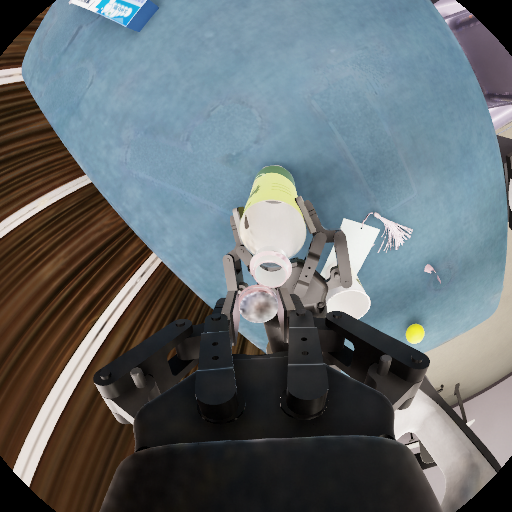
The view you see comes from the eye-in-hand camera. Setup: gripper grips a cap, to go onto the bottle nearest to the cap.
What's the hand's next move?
Tilt the cap's tail end 8 degrees left and 13 degrees farther from the camera, pivoting on its leading end. Move the cap 5.2 mm right and 17.7 mm closer to the camera. Then slide it straight on.
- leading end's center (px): (257, 301)
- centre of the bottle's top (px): (270, 274)
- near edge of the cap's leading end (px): (260, 284)
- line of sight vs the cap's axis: 34 degrees
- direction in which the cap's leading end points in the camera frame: [-0.01, -0.38, 0.93]
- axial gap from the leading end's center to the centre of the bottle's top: 10.7 mm
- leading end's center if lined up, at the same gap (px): (268, 284)
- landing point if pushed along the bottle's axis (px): (259, 291)
